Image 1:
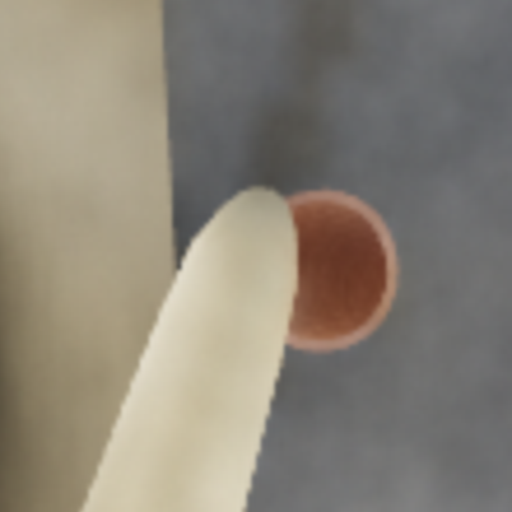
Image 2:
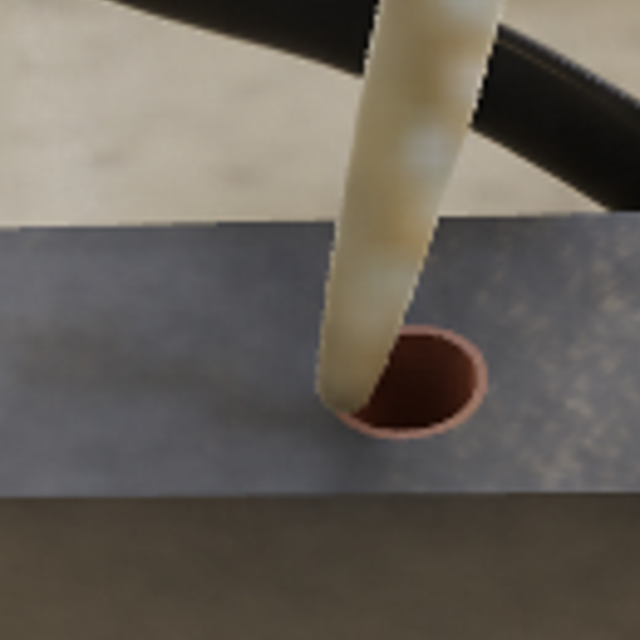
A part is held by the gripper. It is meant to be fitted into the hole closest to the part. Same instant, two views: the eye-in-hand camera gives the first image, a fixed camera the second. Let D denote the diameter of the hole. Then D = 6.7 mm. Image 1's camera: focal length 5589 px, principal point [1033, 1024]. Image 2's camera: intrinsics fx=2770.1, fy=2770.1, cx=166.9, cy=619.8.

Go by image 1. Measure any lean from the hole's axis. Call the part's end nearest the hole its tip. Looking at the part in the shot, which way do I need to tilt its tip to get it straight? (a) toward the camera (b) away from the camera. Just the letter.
a
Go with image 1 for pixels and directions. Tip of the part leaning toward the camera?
No
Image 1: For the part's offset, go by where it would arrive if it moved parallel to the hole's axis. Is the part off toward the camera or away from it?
away
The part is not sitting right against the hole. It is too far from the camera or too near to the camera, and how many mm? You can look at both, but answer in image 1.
Too far from the camera, by 3.2 mm.
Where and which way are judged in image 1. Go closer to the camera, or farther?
Closer.
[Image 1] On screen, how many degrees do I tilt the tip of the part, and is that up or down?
11°, down
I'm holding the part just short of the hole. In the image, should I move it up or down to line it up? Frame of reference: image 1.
down
